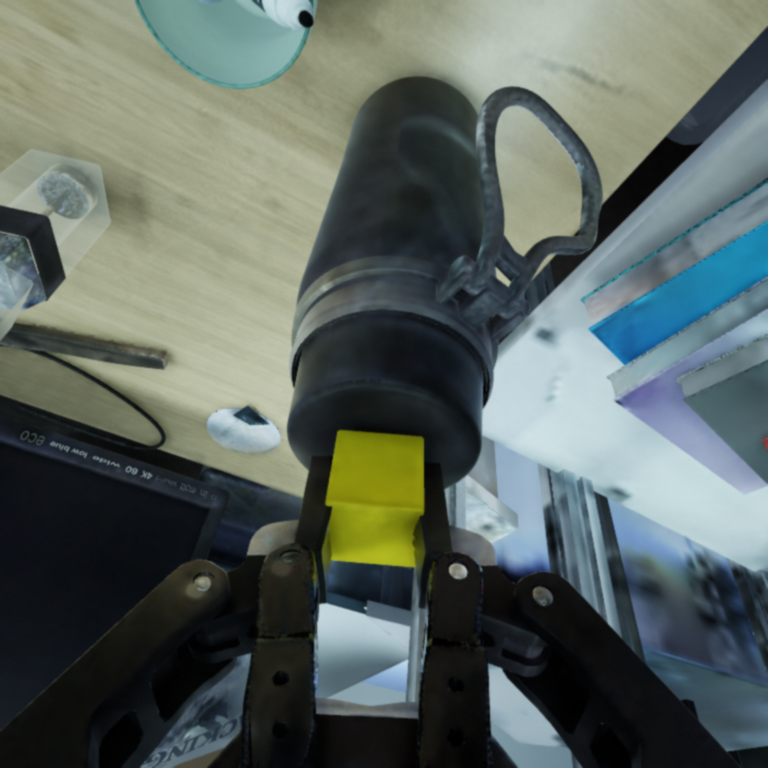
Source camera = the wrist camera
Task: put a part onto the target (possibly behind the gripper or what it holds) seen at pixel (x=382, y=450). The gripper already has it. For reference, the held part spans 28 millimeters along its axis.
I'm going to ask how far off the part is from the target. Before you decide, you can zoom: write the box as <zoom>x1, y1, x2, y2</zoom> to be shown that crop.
<zoom>190, 320, 540, 670</zoom>
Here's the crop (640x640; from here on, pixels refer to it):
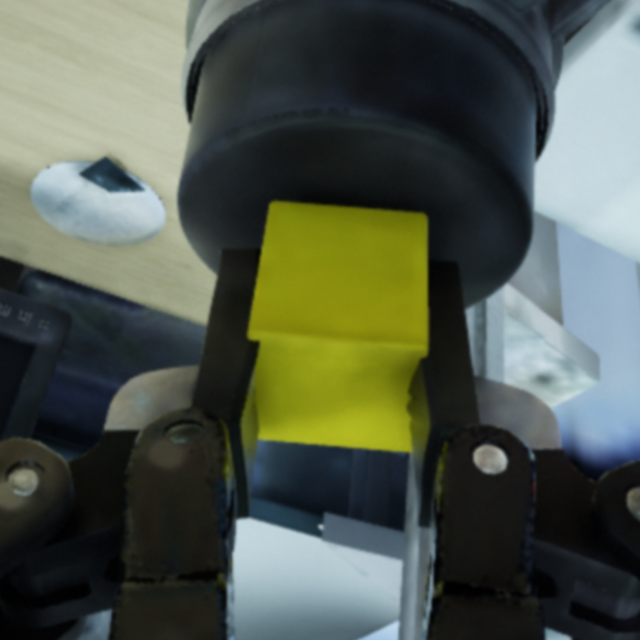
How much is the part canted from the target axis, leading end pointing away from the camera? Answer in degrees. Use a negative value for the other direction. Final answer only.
8
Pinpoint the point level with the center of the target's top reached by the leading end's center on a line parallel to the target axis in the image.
(350, 237)
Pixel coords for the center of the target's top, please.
(352, 239)
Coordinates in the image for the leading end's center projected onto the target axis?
(350, 261)
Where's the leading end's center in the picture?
(347, 259)
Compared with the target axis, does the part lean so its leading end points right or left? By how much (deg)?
0°
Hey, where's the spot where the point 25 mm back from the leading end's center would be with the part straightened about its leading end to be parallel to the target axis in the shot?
(333, 390)
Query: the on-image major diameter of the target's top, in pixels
349 px
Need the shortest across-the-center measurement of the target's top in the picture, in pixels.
209 px
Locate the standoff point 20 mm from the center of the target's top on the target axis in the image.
(341, 337)
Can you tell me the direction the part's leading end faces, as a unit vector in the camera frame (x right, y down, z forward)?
[0.07, -0.62, 0.78]
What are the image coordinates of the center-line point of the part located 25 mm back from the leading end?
(335, 378)
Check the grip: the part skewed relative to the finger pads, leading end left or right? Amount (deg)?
right, 3°
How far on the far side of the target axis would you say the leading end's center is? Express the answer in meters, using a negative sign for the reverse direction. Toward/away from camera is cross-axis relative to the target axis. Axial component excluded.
-0.0005
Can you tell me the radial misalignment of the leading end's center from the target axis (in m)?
0.0007 m
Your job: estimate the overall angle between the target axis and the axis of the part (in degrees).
8°
